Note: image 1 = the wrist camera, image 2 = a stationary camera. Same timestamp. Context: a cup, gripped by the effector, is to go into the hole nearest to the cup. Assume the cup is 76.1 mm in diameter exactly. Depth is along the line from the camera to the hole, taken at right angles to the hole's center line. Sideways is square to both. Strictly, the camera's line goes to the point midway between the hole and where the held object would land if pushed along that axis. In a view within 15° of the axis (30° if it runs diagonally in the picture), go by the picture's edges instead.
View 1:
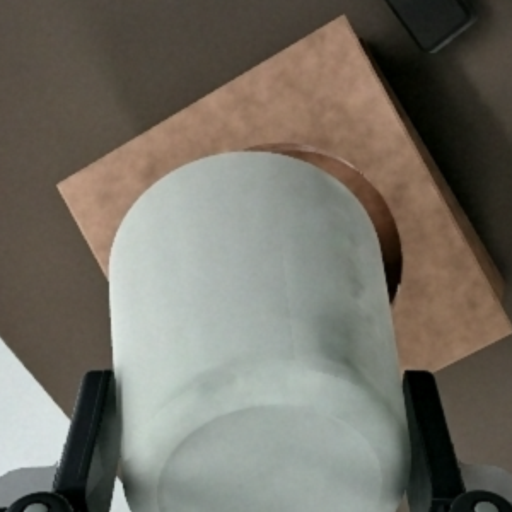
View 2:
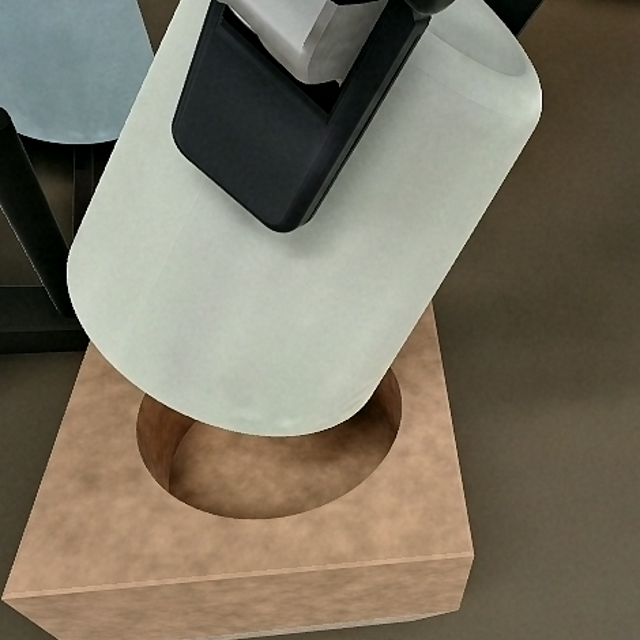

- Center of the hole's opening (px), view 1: [281, 264]
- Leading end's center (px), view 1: [247, 278]
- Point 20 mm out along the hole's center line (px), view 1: [272, 267]
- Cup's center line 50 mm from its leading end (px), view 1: [259, 388]
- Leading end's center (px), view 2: [246, 307]
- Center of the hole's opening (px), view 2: [274, 405]
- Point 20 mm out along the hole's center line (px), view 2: [264, 362]
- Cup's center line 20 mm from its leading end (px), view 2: [277, 251]
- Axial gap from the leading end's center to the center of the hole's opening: 44 mm
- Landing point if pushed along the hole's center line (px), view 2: [273, 414]
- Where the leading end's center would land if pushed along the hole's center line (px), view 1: [270, 268]

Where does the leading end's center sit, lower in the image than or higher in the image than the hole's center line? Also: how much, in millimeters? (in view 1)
Lower, 2 mm

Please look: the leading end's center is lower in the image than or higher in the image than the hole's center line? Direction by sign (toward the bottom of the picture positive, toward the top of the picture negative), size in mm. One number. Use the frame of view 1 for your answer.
+2

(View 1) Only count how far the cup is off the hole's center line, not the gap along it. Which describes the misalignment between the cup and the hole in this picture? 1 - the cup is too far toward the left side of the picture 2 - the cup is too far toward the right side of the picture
1

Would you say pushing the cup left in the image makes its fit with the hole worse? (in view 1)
Yes

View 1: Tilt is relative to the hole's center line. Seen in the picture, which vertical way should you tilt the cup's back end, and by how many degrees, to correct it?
Up, 26°

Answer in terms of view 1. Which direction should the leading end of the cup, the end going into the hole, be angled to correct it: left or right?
right

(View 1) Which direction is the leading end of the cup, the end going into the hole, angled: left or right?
left
